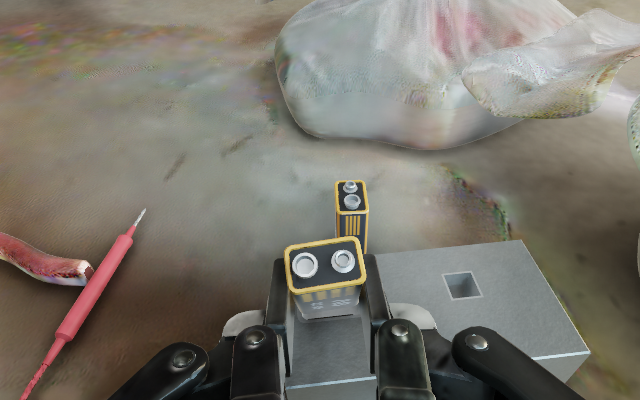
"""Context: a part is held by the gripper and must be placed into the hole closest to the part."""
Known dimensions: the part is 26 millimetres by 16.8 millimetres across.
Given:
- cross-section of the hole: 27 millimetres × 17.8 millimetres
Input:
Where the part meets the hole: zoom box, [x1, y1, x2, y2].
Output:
[190, 100, 430, 340]
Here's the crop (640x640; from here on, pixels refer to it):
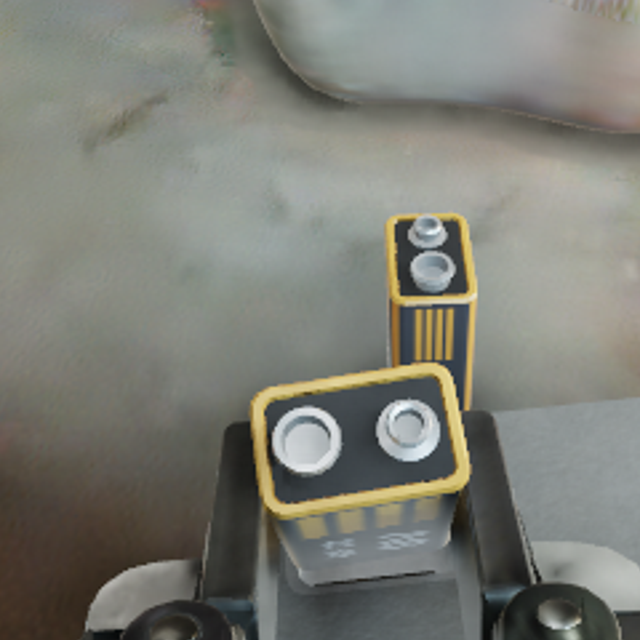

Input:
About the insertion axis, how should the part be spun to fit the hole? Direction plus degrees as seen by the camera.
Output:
CW 2°

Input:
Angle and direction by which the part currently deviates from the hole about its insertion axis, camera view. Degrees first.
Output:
2° counterclockwise

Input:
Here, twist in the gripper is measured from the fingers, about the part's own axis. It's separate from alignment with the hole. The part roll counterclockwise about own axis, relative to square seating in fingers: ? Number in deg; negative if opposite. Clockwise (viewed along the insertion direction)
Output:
7

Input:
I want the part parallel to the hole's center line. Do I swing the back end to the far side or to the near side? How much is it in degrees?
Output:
far side, 23 deg

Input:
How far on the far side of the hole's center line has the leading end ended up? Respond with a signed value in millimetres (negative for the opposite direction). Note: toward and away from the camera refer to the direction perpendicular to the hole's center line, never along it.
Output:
-0.1
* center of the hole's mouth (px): (376, 531)
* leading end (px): (365, 508)
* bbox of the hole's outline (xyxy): [292, 479, 467, 588]
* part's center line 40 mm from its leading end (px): (359, 447)
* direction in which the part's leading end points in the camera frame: [0.04, 0.40, 0.92]
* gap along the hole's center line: 7.0 mm
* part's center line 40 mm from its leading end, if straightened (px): (357, 338)
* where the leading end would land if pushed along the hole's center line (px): (366, 532)
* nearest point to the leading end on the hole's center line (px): (376, 507)
